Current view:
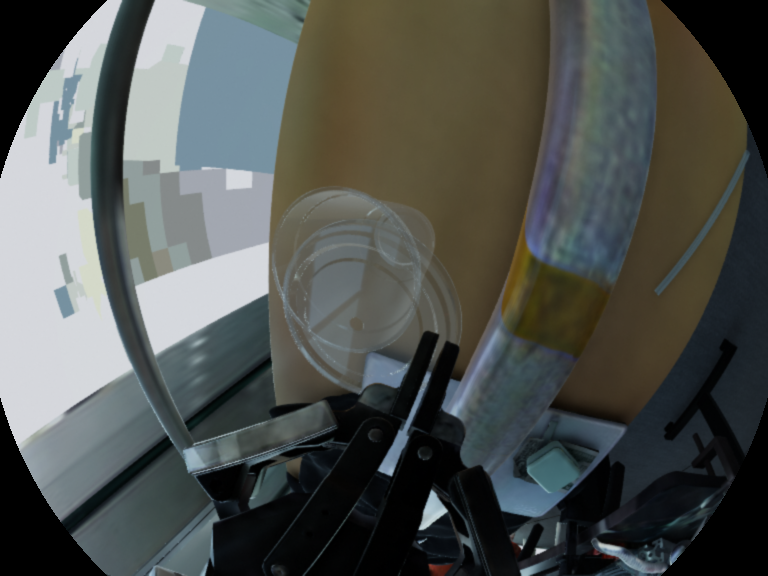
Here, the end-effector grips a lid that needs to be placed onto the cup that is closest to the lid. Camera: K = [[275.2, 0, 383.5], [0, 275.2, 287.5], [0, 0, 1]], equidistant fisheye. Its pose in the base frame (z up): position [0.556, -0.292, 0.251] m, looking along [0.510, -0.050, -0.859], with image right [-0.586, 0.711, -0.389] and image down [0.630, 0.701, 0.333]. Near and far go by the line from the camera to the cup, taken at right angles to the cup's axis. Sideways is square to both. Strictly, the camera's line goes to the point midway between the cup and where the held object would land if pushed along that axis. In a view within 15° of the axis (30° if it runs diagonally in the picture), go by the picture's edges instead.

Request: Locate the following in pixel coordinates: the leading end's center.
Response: (363, 317)
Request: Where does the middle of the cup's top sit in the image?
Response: (334, 276)
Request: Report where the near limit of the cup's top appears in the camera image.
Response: (400, 223)
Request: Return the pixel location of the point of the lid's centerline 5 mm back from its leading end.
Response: (359, 321)
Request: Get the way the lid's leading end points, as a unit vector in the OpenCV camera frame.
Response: [0.36, -0.33, 0.87]
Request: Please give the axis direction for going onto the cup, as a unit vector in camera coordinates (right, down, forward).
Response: [0.39, -0.33, 0.86]
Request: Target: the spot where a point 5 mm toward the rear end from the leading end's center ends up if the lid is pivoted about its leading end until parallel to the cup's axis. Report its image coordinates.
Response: (358, 321)
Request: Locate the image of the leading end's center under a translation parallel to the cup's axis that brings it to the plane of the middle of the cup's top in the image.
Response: (368, 313)
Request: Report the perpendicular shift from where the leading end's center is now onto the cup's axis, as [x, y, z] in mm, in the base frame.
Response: [-1.2, -25.6, 0.0]
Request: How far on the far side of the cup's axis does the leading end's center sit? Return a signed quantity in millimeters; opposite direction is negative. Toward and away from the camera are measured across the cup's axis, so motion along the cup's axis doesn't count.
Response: -4
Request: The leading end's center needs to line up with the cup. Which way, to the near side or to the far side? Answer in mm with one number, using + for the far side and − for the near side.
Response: 4
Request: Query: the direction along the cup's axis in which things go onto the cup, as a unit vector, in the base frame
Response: [0.00, 0.00, -1.00]
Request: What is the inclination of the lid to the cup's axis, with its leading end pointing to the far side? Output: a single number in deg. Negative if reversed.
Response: 2
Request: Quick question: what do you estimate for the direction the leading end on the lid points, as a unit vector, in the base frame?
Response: [0.03, -0.02, -1.00]
